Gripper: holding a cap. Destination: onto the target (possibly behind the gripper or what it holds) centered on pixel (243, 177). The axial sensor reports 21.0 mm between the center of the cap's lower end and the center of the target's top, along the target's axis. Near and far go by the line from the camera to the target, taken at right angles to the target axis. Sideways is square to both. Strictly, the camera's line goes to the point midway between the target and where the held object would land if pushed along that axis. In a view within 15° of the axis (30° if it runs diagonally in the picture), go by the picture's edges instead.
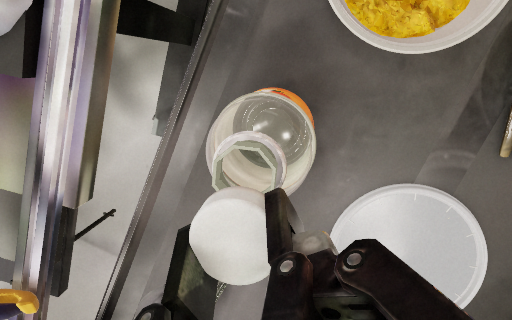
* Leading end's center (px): (241, 227)
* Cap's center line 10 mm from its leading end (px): (235, 239)
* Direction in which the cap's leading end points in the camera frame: [0.16, -0.26, 0.95]
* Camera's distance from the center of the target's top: 17.9 cm
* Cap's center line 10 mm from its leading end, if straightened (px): (236, 238)
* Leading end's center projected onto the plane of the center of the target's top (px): (248, 209)

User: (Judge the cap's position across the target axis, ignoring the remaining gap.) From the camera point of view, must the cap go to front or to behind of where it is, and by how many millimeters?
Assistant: To front, 12.1 mm

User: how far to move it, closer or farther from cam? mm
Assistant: closer, 12.1 mm

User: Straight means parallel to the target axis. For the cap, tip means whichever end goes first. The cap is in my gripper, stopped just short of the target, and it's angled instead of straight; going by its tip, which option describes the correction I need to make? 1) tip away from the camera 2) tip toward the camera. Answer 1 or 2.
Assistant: 1

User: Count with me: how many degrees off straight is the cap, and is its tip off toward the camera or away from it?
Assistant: 3 degrees, toward the camera.

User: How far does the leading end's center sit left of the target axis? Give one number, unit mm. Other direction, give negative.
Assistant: -8.3

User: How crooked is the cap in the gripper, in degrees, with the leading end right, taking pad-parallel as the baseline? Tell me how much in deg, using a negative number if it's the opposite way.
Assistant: 1
